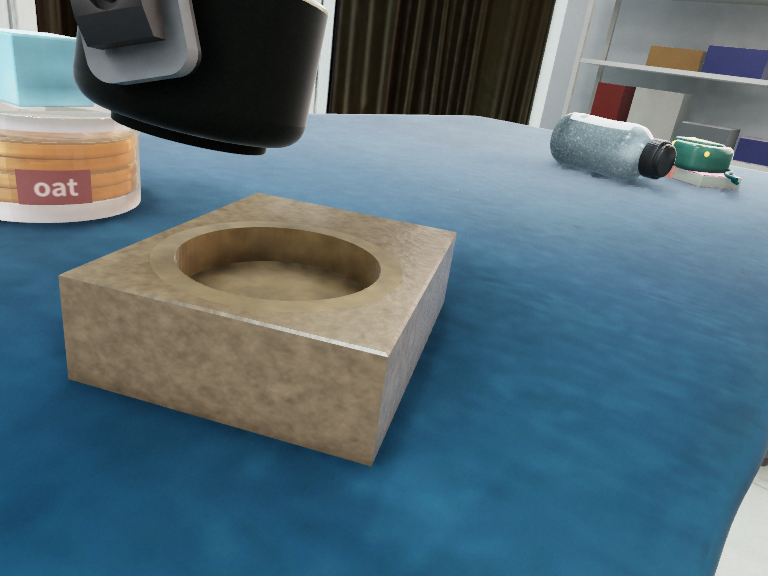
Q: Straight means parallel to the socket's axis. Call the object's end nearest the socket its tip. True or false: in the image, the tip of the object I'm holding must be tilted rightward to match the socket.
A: True

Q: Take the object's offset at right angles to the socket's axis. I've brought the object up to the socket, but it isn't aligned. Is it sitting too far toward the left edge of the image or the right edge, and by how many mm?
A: The left edge, 26.2 mm

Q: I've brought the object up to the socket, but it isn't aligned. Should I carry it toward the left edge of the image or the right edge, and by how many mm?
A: The right edge, 26.2 mm

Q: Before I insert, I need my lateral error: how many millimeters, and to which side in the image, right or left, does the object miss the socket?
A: 26.2 mm, left

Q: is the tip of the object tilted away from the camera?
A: no

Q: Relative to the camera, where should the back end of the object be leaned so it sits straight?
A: Toward the camera
